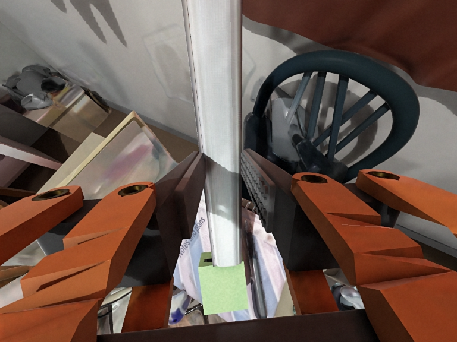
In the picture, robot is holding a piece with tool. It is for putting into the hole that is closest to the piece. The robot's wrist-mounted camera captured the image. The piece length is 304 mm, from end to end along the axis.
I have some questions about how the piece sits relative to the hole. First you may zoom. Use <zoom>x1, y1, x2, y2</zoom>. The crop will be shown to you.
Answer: <zoom>160, 160, 300, 300</zoom>
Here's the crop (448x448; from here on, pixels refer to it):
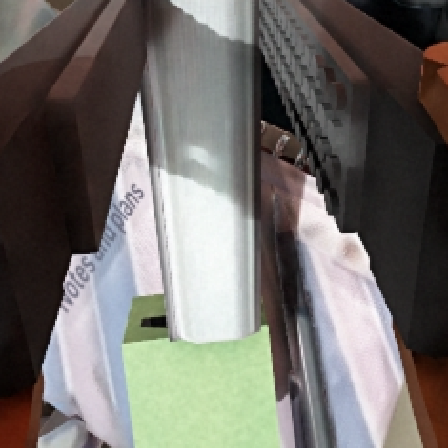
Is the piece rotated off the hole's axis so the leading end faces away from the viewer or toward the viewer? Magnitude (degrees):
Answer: 19° away
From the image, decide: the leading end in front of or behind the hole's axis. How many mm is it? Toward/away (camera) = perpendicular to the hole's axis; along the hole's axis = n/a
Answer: 15 mm in front
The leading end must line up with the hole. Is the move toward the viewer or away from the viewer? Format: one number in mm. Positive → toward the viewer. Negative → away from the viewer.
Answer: -15
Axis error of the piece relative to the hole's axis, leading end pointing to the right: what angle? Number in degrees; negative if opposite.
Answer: -2
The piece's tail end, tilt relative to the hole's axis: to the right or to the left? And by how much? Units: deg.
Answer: 2° right
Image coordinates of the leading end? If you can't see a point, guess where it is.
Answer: [215, 337]
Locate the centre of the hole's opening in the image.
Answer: [194, 318]
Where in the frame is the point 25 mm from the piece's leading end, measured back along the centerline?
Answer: [212, 285]
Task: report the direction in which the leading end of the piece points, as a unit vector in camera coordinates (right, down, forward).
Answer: [0.03, 0.92, 0.40]
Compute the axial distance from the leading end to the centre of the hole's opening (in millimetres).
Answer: 3
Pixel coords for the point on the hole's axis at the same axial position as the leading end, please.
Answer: [193, 310]
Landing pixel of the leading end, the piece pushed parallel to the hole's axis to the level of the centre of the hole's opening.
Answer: [216, 345]
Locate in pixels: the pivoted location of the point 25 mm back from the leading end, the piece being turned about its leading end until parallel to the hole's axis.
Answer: [207, 267]
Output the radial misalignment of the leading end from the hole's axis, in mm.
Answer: 16
